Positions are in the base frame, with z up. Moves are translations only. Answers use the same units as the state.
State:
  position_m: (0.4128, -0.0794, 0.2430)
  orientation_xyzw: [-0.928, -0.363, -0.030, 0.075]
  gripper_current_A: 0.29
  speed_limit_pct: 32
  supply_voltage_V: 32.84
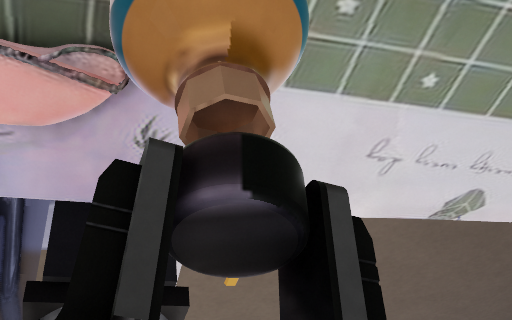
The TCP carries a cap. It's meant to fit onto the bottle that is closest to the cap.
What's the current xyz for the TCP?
(0.4128, -0.0794, 0.2430)
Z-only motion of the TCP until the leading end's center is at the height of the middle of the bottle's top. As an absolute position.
(0.4128, -0.0794, 0.2230)
